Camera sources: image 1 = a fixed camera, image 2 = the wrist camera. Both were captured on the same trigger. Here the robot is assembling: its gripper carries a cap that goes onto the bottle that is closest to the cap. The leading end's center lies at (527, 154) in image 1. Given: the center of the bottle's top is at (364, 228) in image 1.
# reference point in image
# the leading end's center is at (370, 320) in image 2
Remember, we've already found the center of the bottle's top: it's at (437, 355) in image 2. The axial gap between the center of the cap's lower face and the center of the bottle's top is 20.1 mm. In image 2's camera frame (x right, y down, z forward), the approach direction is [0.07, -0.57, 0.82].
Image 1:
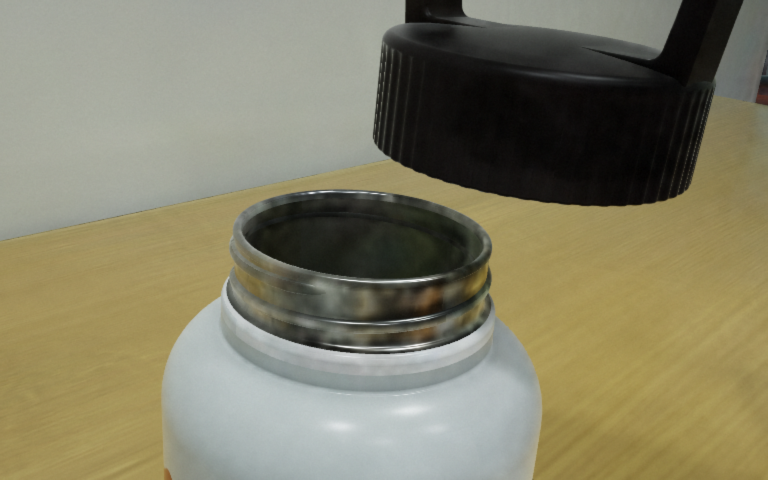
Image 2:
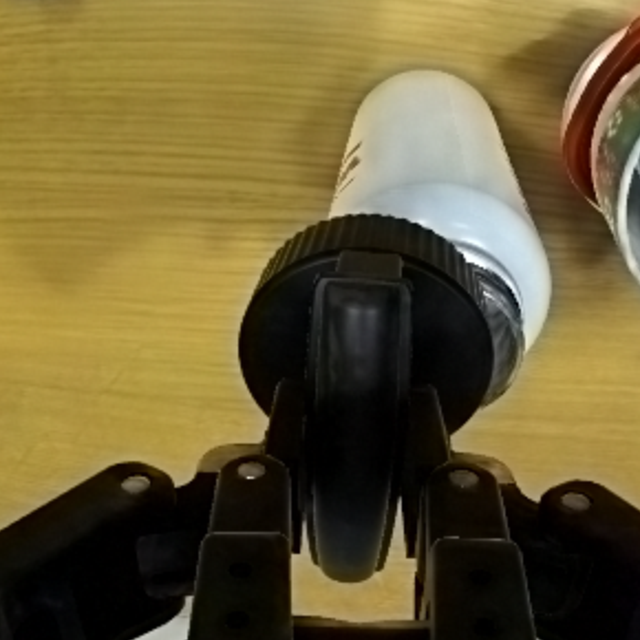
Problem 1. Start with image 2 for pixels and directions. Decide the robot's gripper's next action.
Shift the cap 21 mm right and 27 mm away from the camera. Then slide it straight on.
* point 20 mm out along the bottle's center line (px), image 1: (371, 142)
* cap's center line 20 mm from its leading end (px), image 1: (543, 62)
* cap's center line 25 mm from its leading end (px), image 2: (364, 372)
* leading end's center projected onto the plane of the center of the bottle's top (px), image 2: (373, 285)
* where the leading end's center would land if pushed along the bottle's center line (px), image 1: (514, 240)
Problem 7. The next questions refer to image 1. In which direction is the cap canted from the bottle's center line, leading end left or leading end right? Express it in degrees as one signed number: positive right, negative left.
-1
